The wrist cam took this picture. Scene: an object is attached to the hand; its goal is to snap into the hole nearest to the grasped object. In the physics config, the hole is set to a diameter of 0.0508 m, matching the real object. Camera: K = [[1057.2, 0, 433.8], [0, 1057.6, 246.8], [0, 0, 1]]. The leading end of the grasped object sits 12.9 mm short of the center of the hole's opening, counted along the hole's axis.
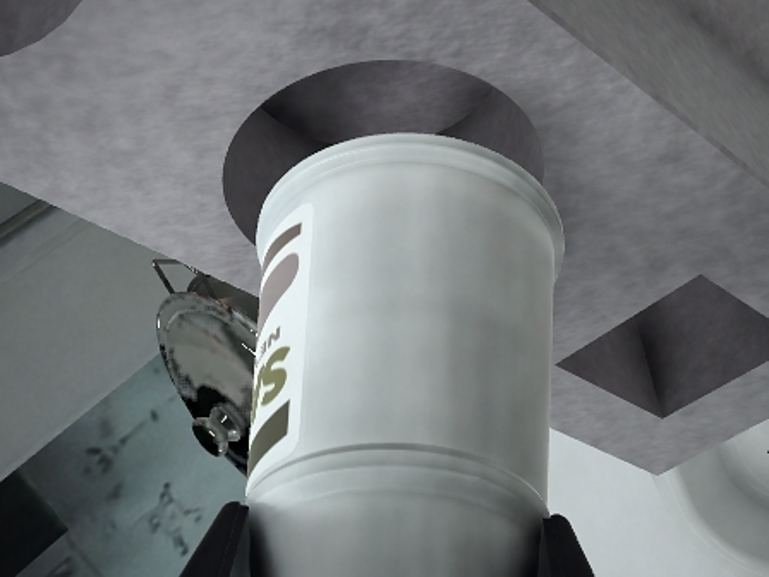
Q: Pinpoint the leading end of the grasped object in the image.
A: (410, 243)
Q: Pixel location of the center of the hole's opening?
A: (385, 185)
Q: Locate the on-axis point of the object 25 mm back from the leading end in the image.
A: (405, 382)
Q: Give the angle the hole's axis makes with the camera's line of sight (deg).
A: 46.3
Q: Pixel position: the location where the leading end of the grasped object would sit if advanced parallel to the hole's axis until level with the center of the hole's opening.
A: (404, 181)
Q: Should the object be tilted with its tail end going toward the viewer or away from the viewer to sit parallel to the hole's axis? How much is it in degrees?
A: 1.1° away
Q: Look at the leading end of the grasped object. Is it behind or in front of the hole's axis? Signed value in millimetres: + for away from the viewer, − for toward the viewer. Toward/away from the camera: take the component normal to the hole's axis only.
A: -0.5
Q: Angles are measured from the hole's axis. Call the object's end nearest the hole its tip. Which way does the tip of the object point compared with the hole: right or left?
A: Right
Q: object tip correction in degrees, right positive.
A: -6.1
